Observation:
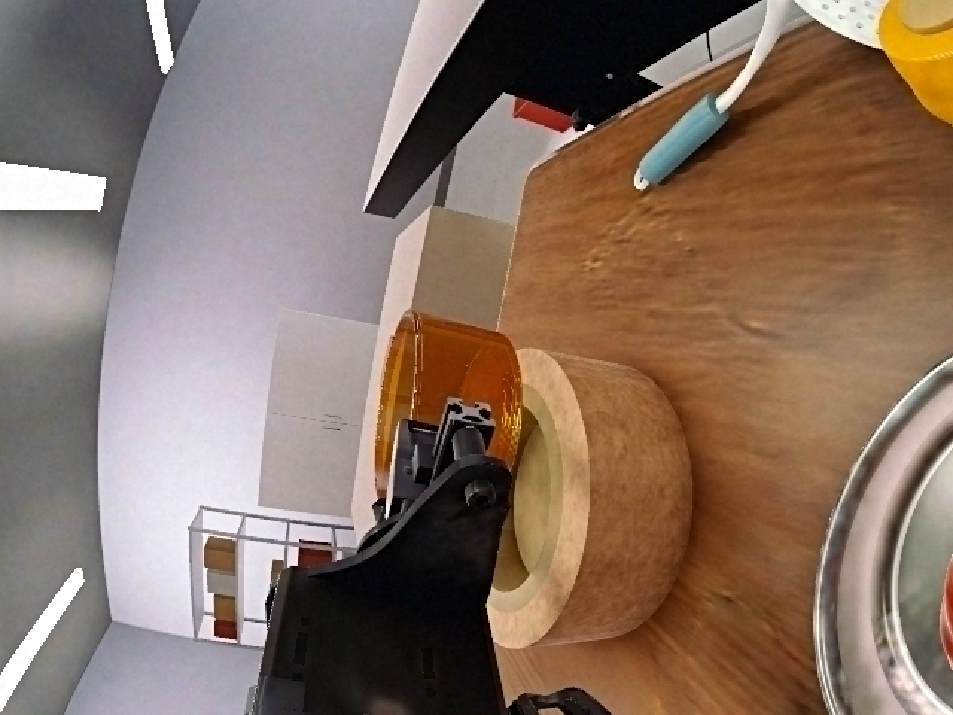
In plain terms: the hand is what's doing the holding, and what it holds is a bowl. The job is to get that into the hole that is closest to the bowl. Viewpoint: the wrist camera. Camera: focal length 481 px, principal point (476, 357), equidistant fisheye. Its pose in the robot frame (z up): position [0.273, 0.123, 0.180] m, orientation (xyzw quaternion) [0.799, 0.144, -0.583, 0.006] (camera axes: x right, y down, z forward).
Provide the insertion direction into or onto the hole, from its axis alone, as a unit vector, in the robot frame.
[0.00, 0.00, -1.00]
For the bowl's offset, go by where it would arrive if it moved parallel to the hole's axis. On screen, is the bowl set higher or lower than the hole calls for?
higher
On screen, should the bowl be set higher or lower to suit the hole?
lower
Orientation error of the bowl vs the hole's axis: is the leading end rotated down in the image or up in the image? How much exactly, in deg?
0°
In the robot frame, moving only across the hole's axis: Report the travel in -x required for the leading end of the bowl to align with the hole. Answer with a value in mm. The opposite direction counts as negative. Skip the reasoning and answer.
-13.6
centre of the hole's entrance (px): (503, 497)
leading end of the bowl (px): (484, 422)
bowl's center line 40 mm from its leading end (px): (392, 410)
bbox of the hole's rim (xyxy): [470, 403, 550, 591]
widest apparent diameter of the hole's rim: 189 px
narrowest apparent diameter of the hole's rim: 79 px
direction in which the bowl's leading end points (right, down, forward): [0.94, 0.16, 0.31]
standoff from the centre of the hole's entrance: 12.0 mm
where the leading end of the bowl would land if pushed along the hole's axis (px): (509, 425)
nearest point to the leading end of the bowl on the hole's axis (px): (477, 495)
